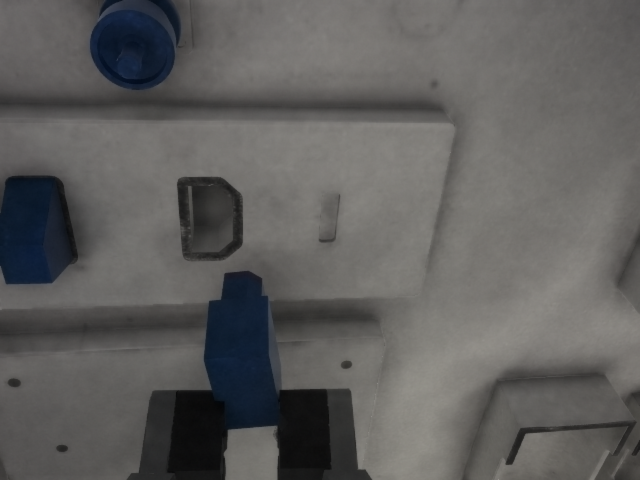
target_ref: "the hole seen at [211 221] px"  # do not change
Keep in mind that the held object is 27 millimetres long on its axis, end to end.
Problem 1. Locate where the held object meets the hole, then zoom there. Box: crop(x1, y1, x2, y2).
crop(130, 180, 430, 480)
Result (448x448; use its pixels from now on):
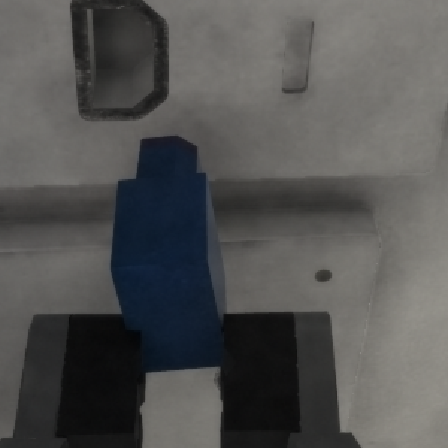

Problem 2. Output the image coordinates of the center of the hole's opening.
(121, 61)

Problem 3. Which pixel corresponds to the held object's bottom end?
(177, 180)

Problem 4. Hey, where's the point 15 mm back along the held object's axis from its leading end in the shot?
(172, 252)

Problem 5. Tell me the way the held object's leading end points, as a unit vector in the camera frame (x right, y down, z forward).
[-0.04, -0.59, 0.81]

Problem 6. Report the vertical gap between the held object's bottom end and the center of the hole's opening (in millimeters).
13.2

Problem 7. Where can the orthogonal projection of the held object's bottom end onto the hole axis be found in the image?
(120, 112)

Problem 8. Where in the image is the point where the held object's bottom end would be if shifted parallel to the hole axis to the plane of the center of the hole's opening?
(174, 127)

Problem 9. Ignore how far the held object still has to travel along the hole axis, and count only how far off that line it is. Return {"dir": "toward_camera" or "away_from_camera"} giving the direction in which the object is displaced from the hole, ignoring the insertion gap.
{"dir": "away_from_camera"}

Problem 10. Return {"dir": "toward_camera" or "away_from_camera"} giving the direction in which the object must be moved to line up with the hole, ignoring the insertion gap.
{"dir": "toward_camera"}

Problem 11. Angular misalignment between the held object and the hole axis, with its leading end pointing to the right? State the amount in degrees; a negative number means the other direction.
5
